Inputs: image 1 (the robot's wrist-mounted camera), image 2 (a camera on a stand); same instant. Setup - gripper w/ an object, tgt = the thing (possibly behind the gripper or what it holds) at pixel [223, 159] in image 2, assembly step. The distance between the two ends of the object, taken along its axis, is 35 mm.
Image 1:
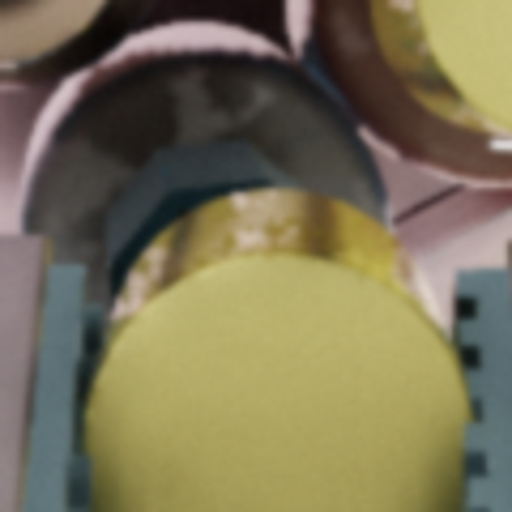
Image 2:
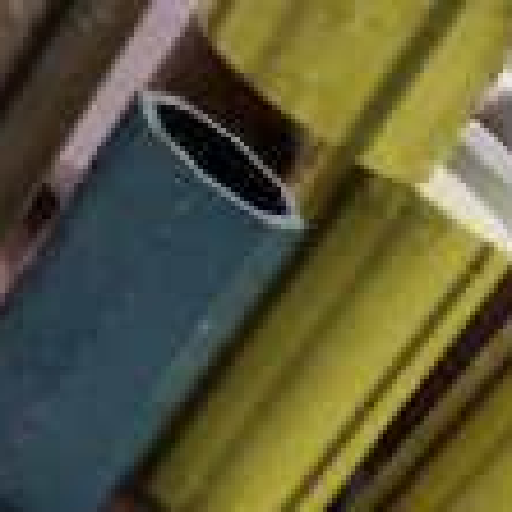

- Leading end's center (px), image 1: (275, 355)
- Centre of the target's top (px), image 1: (230, 301)
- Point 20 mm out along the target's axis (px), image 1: (246, 347)
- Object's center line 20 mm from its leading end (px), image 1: (277, 404)
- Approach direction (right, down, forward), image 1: [-0.11, -0.05, 0.99]
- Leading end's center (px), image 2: (314, 98)
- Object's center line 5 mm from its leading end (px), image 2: (352, 38)
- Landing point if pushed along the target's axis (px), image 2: (250, 188)
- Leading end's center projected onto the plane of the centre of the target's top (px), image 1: (267, 336)

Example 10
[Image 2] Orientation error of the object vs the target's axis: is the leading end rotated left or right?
Right

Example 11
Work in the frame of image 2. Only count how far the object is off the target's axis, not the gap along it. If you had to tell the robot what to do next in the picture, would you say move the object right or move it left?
I'd say move it left.

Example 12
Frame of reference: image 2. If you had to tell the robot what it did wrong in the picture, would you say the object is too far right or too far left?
I'd say it's too far right.

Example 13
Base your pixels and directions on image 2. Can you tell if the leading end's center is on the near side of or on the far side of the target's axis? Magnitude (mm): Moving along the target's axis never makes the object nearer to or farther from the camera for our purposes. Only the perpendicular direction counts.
Near side, 1.6 mm

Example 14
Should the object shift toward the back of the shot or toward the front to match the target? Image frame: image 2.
Toward the back
